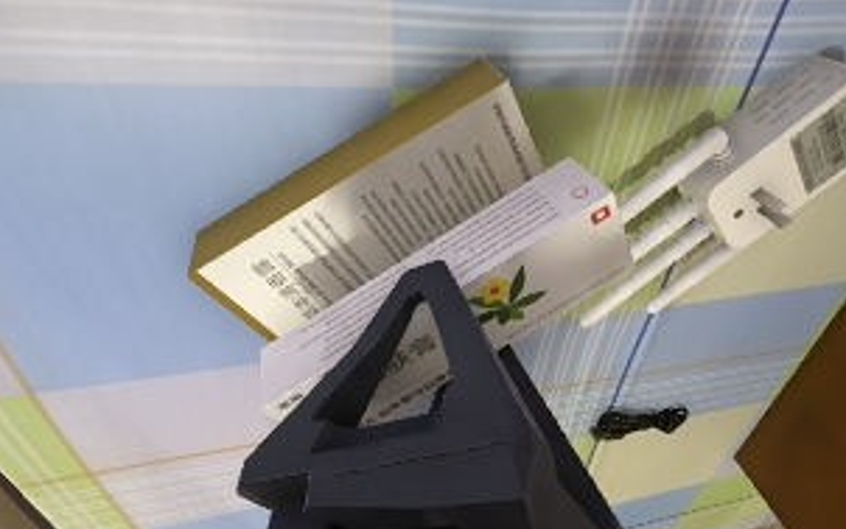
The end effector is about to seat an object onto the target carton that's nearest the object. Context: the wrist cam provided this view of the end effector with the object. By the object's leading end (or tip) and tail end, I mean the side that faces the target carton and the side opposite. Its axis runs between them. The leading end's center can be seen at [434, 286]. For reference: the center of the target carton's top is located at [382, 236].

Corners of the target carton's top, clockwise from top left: [184, 277], [508, 78], [557, 200], [286, 356]
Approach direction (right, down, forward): [-0.26, -0.60, 0.76]
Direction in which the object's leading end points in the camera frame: [-0.30, -0.57, 0.77]
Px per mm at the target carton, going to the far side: 2.0
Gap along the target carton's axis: 33 mm
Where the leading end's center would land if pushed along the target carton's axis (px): [415, 236]

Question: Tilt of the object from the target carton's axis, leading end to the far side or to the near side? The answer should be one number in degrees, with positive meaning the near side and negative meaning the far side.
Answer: -1

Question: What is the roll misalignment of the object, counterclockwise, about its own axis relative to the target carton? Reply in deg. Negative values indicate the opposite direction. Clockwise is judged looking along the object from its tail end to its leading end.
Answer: 0

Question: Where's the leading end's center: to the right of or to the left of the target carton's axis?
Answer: Right

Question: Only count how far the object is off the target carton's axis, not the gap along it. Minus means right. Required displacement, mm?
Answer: 13 mm

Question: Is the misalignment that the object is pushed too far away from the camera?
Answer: Yes

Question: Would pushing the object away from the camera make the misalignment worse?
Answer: Yes
